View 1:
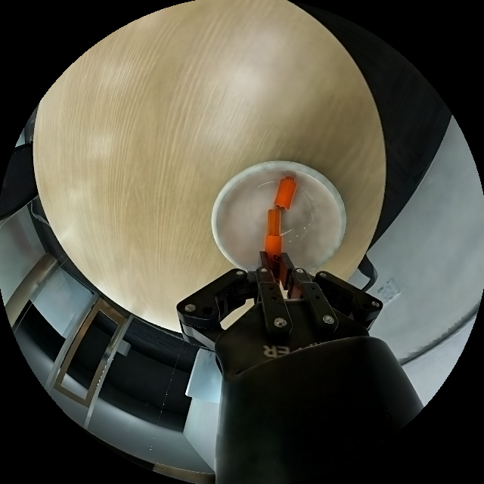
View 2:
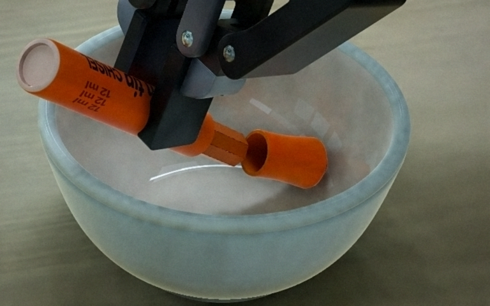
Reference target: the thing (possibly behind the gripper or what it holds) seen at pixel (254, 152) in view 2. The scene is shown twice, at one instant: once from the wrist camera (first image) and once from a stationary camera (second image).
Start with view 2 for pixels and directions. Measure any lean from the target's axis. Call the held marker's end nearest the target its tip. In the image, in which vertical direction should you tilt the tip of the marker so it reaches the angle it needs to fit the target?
Up

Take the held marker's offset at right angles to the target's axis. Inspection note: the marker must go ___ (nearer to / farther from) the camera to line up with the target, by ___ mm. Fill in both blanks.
Nearer to, 6 mm

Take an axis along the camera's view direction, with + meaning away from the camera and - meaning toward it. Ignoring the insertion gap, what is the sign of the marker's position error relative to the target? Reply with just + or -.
+

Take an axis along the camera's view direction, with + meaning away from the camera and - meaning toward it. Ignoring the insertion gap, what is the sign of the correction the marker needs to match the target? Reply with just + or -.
-

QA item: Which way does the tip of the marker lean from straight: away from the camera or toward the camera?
The tip leans 19° away from the camera.

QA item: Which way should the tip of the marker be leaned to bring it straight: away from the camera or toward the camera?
The tip should be leaned 19° toward the camera.

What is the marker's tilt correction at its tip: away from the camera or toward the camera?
The tip needs 19° toward the camera.
